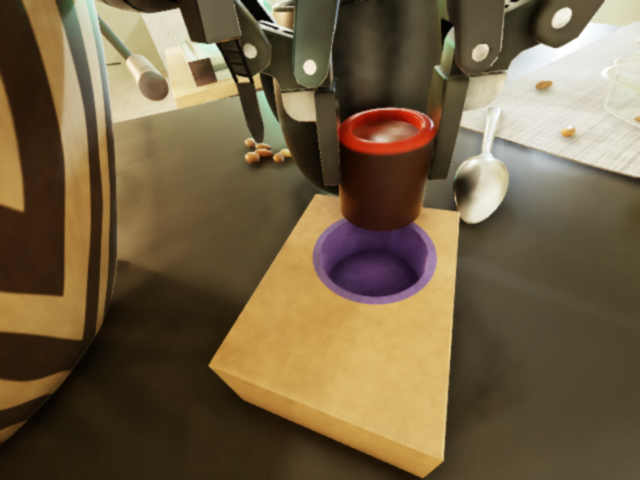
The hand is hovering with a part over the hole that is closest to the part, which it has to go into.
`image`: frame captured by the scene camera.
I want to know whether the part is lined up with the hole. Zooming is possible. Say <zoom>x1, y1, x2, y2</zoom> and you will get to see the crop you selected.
<zoom>240, 80, 490, 330</zoom>
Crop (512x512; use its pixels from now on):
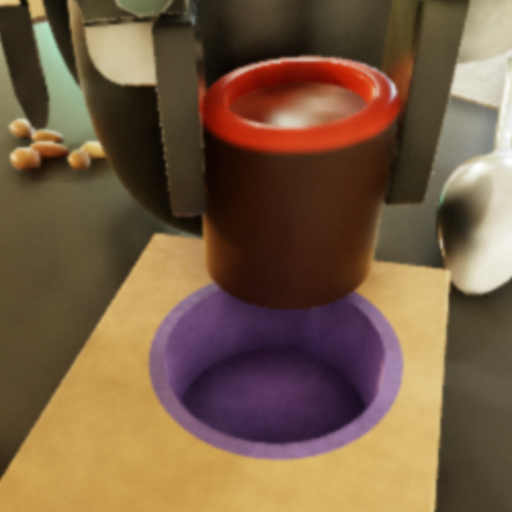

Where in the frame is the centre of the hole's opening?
(272, 350)

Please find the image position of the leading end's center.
(286, 254)

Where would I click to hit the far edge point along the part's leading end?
(287, 208)

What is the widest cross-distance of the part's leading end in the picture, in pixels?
168

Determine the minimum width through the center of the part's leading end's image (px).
103

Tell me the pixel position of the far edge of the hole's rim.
(274, 279)

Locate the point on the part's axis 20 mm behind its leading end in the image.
(289, 178)

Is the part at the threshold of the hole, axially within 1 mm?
Yes

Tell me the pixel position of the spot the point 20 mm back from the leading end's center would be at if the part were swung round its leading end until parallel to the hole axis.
(288, 178)

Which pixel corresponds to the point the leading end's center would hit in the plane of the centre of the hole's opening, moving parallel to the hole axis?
(286, 255)

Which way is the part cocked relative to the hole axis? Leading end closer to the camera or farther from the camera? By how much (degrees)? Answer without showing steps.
0.4 degrees closer

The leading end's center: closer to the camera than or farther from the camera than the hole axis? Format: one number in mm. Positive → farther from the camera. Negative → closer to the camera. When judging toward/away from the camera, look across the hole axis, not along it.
30.4

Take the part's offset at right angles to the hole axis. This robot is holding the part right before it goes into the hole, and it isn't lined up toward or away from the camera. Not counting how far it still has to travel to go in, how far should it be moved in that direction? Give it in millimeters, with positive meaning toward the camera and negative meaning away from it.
+30.4 mm
